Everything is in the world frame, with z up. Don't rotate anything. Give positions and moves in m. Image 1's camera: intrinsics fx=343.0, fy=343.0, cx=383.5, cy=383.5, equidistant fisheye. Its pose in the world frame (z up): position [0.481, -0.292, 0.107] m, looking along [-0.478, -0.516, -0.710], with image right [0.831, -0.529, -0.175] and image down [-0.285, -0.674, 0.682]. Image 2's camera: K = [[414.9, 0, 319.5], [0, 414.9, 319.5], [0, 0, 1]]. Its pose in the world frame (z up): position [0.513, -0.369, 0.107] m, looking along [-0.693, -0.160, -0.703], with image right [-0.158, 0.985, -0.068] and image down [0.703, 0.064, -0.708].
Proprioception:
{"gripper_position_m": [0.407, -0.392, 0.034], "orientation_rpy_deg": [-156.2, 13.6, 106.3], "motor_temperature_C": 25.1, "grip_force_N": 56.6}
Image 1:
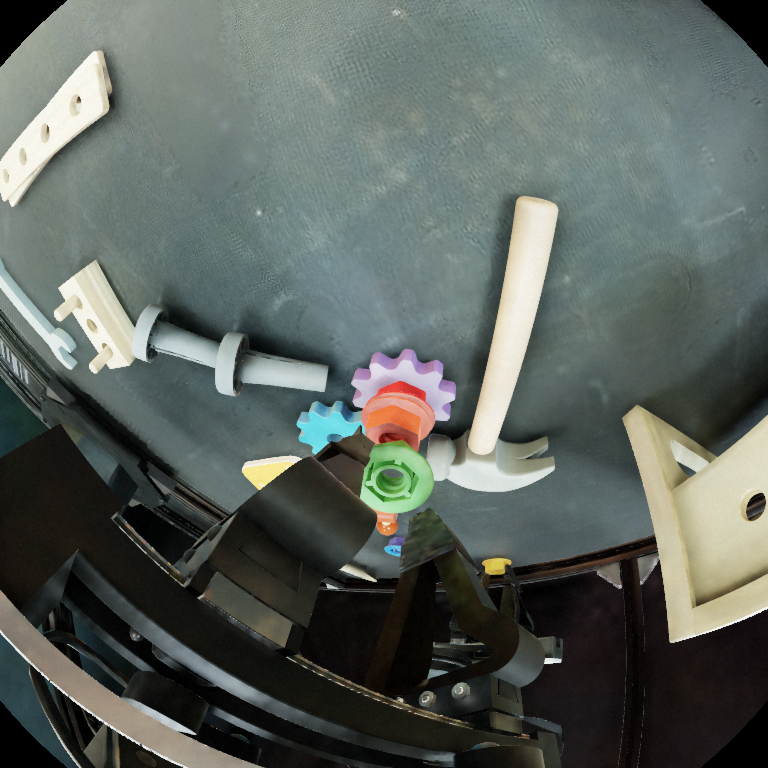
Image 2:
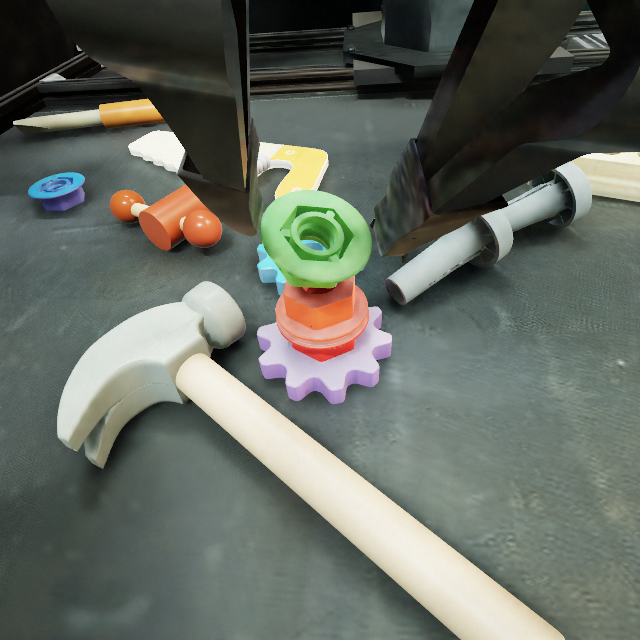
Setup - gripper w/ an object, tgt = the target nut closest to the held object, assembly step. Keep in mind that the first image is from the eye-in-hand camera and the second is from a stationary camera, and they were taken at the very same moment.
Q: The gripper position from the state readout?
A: [0.407, -0.392, 0.034]

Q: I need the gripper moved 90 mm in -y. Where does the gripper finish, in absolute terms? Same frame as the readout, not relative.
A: [0.407, -0.482, 0.034]
